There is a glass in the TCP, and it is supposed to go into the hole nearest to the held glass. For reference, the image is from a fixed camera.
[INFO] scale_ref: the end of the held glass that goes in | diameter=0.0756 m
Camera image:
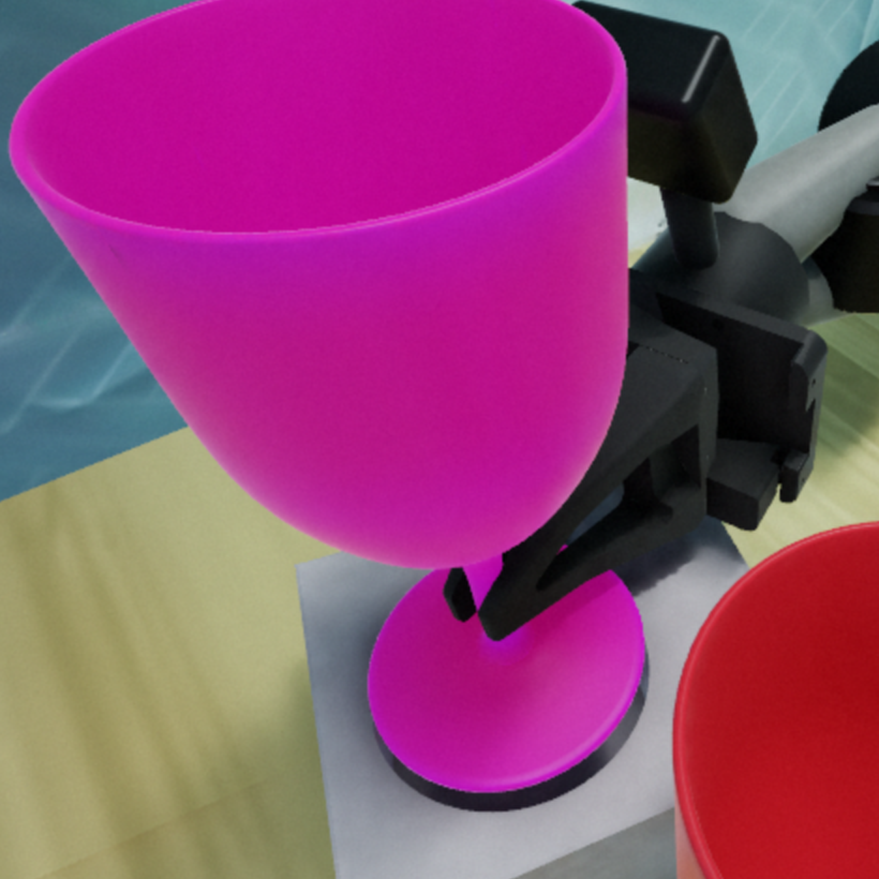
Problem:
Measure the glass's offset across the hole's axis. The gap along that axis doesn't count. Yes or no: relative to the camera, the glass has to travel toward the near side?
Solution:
No
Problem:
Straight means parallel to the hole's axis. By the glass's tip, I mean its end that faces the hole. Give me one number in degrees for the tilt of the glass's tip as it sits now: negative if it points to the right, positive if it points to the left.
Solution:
-3°
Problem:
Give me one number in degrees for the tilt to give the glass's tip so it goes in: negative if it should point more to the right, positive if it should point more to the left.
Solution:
+3°
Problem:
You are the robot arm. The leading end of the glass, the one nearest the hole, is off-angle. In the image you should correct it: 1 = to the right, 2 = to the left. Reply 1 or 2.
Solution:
2
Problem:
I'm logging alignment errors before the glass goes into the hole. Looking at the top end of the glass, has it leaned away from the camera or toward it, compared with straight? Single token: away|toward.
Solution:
toward
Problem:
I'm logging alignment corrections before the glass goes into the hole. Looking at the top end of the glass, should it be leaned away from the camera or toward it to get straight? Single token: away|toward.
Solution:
away
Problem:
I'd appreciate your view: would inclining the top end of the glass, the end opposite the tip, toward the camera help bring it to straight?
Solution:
No
